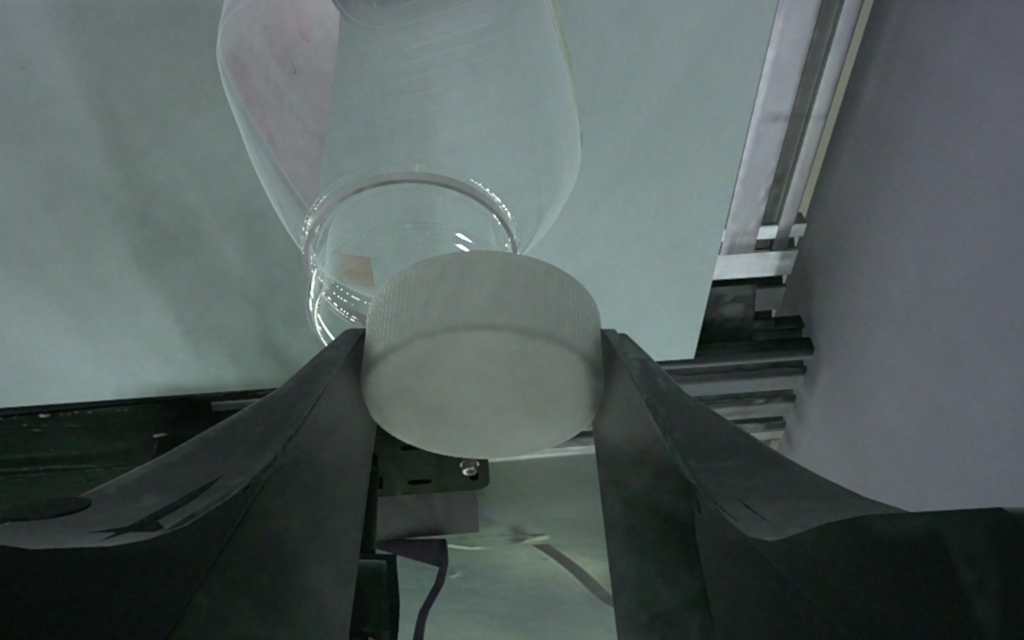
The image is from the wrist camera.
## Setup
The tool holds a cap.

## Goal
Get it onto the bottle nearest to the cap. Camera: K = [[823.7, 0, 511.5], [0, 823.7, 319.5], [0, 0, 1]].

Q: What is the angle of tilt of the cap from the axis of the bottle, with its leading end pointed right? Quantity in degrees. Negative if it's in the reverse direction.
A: 4

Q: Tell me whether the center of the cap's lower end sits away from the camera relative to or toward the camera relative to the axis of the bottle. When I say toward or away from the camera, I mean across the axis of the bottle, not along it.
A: toward

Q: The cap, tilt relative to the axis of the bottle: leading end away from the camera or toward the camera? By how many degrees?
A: 5° toward

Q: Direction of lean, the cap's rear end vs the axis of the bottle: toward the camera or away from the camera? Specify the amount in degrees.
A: 5° away

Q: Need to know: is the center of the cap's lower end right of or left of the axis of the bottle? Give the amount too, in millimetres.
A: 13 mm right

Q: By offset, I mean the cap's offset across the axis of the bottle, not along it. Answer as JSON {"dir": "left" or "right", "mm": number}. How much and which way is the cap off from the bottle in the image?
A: {"dir": "right", "mm": 13}

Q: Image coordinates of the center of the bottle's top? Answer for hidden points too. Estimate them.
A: x=412, y=320

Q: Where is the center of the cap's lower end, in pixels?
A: x=484, y=329

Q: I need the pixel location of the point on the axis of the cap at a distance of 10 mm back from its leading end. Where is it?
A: x=483, y=373

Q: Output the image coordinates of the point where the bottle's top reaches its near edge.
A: x=405, y=246

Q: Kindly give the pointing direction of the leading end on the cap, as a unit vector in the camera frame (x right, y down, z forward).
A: [0.00, -0.78, 0.62]

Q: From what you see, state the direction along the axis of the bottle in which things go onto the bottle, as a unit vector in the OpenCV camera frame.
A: [-0.08, -0.73, 0.68]

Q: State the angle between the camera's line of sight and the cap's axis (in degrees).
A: 52

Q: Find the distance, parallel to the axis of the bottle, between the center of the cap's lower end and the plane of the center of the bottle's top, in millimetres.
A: 5 mm

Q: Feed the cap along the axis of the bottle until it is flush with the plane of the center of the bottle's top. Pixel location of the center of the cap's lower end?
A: x=482, y=310

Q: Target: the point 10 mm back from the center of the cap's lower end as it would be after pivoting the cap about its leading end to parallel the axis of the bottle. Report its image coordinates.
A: x=487, y=371

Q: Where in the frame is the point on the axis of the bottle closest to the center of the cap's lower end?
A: x=412, y=339

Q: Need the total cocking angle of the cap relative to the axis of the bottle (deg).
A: 6
